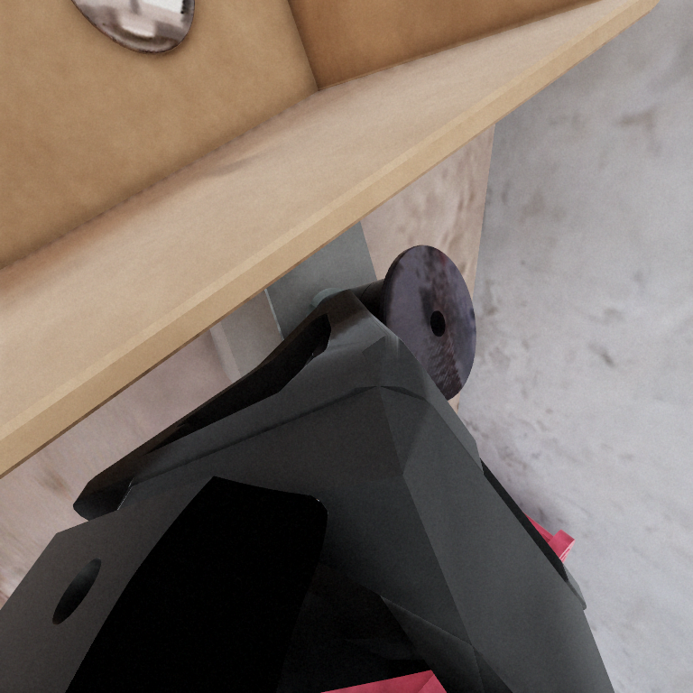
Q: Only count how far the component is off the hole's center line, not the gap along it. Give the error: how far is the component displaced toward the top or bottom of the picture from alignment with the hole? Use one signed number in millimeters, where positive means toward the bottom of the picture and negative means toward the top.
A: +2 mm

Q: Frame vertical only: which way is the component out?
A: Toward the bottom

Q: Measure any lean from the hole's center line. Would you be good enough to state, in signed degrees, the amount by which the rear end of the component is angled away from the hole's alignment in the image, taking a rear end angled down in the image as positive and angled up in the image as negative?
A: +2°

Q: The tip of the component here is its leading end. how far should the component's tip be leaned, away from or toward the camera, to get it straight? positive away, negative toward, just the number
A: -4°

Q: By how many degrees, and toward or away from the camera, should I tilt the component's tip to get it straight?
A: 4 degrees, toward the camera.

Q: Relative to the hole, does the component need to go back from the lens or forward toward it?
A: Back from the lens, 6 mm.

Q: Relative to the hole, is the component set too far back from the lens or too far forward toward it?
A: Too far forward toward the lens, 6 mm.

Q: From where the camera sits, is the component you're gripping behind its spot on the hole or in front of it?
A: In front
